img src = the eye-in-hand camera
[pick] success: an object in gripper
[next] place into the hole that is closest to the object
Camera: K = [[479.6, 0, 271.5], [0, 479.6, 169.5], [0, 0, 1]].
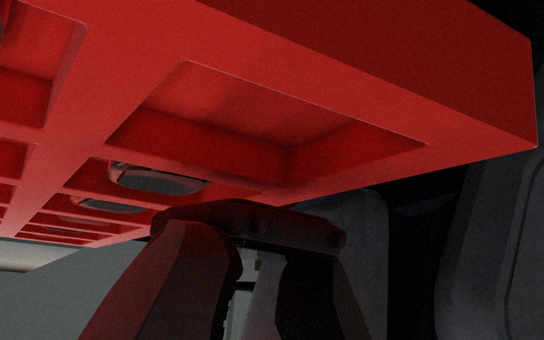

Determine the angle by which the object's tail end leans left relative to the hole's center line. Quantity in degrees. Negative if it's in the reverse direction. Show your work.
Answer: Leading end at (245, 210)
10 mm back along its center line: (239, 250)
If it were straight, that would be at (241, 250)
The difference has a component of 1.6 px left
At about 4.08 px/mm, that's 1.6 / 4.08 = 0.4 mm
Its tail end leans asin(0.4 / 10) = 2° that way, so its leading end points right
=> 2
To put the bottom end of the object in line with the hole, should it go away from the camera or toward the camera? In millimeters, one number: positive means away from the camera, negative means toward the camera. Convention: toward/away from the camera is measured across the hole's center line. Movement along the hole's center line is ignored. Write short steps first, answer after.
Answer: Leading end at (245, 210), hole at (253, 145)
Gap along the axis ≈ 10.2 mm
Pushed straight in, it lands at (249, 171)
Its miss has a component of 25.9 px away from the camera
Scale that way ≈ 1.18 px/mm
Offset = 25.9 / 1.18 = 21.9 mm
=> -21.9
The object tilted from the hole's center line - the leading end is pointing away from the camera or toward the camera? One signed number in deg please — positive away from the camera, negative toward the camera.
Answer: -2
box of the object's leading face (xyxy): [161, 192, 340, 222]
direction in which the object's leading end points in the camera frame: [0.12, -0.97, 0.23]
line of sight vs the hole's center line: 72°
